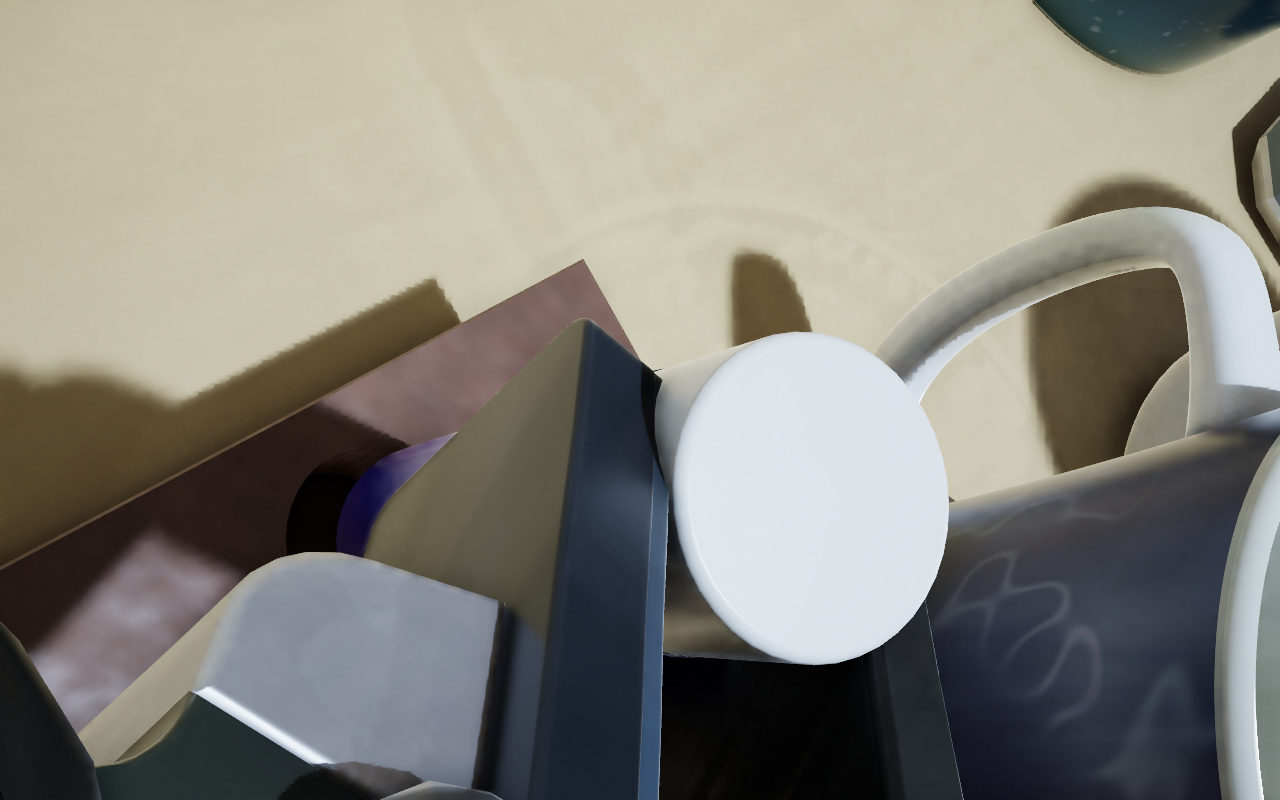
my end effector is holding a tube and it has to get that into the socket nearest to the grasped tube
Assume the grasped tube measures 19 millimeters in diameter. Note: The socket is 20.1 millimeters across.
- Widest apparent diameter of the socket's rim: 199 px
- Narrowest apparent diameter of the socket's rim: 184 px
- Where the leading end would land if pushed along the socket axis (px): (407, 549)
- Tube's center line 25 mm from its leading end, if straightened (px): (555, 494)
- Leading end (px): (430, 541)

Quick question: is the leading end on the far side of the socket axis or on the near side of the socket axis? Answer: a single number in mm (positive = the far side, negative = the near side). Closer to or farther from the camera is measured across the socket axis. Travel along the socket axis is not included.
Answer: 2.2

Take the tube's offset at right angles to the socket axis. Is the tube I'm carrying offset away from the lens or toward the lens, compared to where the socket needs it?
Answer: It's offset away from the lens.
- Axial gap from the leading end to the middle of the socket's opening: 5.4 mm
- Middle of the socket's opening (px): (383, 541)
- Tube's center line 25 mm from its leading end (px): (529, 529)

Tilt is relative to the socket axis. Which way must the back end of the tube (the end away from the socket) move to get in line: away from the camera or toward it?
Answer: Away from the camera

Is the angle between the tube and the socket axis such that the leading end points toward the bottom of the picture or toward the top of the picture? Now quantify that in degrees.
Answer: 4 degrees up

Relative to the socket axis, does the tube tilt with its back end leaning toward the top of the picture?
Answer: No
